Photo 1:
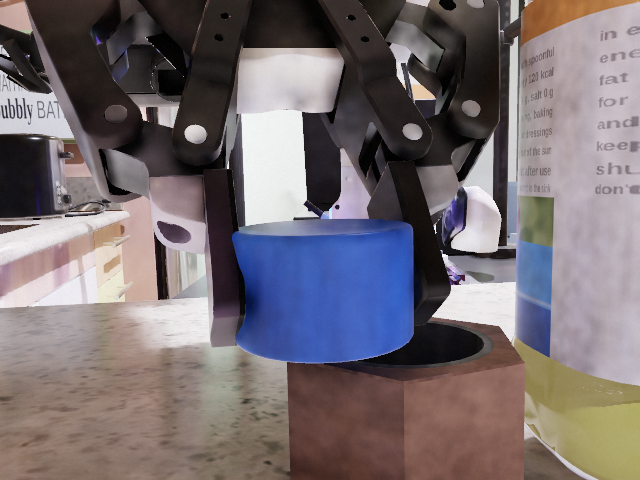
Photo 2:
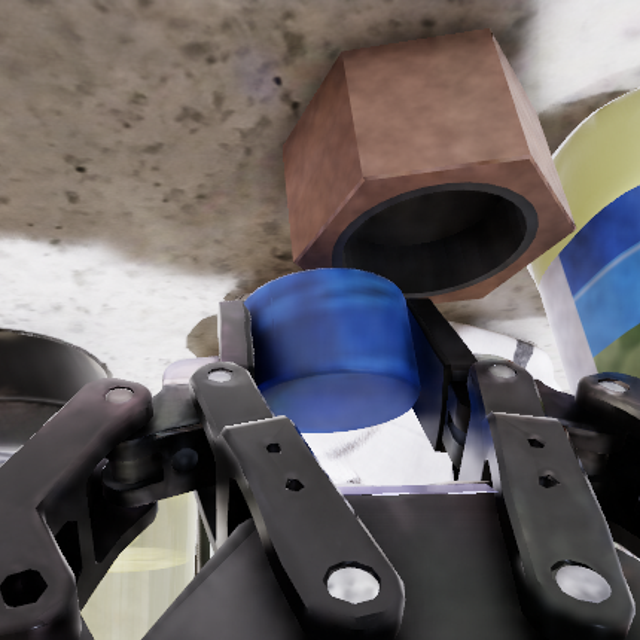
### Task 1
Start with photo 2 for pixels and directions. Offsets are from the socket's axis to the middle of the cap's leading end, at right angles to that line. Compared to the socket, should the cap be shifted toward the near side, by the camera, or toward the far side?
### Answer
Toward the near side, 8.2 mm.
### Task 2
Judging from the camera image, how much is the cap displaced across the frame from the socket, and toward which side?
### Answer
28.9 mm toward the left
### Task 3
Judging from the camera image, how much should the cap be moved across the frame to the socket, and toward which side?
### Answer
28.9 mm toward the right
